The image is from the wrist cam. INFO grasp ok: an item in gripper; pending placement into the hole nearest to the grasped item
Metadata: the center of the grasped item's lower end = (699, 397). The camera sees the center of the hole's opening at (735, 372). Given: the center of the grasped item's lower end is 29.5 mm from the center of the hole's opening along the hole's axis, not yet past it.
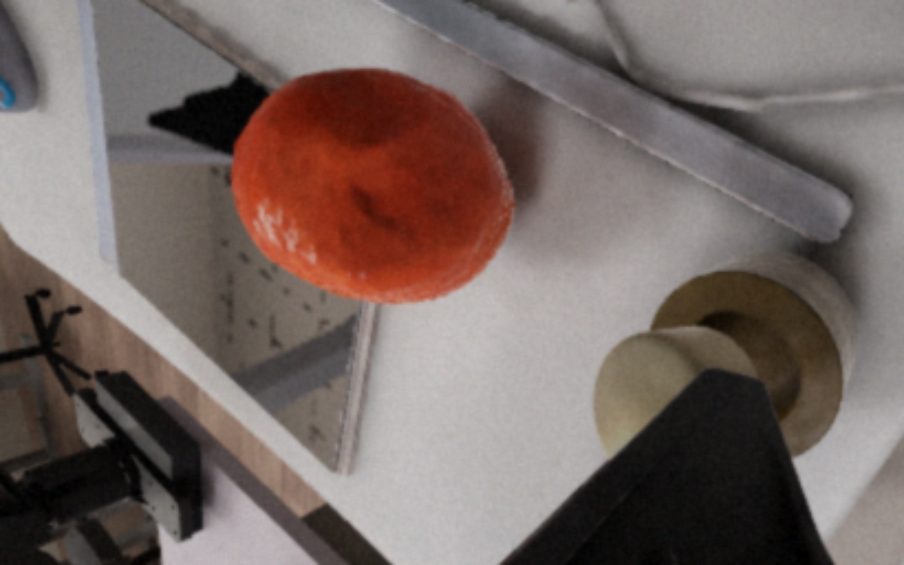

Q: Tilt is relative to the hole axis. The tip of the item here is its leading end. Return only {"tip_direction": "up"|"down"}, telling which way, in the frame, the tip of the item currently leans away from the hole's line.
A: {"tip_direction": "down"}

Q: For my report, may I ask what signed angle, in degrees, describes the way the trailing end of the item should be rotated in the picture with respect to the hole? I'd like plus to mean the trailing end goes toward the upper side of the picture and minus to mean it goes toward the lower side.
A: -12°

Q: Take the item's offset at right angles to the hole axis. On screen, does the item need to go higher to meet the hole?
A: No

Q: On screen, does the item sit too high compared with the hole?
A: Yes
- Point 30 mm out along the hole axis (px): (689, 425)
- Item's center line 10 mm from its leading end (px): (670, 407)

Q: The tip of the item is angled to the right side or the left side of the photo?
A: It is angled to the right side.

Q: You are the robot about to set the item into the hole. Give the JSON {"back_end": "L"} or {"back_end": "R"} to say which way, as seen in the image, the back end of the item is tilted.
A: {"back_end": "L"}
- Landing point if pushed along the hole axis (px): (743, 350)
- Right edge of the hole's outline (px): (800, 384)
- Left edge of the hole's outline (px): (677, 362)

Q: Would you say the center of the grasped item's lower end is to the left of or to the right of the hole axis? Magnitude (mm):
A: 2 mm right
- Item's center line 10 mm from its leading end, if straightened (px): (678, 419)
